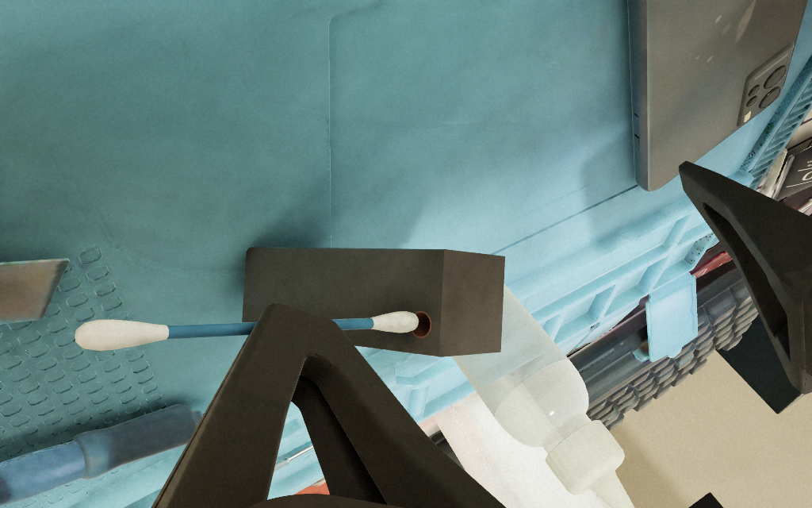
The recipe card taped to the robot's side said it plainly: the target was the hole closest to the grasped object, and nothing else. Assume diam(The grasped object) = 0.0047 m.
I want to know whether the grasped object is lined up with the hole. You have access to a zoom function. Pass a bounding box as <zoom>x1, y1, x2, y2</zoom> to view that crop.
<zoom>310, 260, 450, 400</zoom>
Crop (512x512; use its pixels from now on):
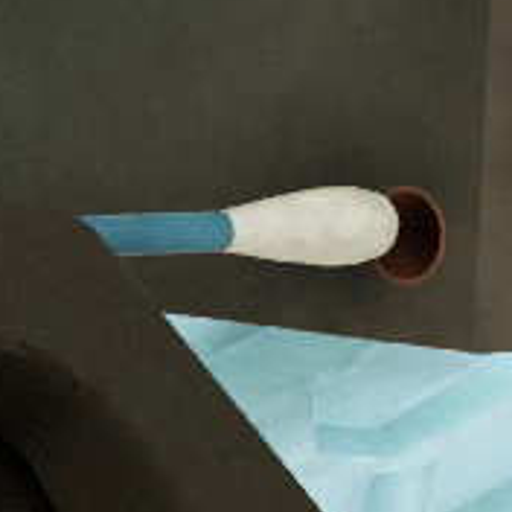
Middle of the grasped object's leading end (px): (388, 223)
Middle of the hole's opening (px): (405, 235)
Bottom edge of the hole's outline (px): (406, 280)
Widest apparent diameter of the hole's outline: 88 px
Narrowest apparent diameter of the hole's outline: 69 px
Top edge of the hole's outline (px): (404, 190)
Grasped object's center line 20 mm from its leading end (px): (150, 233)
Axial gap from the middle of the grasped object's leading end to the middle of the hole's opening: 2 mm
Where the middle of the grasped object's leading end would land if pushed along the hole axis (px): (405, 223)
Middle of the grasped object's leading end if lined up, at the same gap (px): (388, 235)
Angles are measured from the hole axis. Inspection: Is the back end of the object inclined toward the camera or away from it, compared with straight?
The back end is inclined 4° away from the camera.
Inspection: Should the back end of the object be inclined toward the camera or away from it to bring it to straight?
The back end should be inclined 4° toward the camera.
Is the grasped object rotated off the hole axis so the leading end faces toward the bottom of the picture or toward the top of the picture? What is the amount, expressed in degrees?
Up, 1 degree
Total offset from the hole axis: 1 mm
